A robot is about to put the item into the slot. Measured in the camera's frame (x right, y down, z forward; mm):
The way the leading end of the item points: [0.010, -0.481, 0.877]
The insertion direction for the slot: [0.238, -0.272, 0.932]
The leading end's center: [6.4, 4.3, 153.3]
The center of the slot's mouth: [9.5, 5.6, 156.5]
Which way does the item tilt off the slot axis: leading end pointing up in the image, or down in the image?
Up

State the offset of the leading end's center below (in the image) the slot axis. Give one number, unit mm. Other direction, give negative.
-2.1

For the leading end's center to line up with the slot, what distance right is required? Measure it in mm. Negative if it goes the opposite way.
2.4

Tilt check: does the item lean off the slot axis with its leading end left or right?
Left
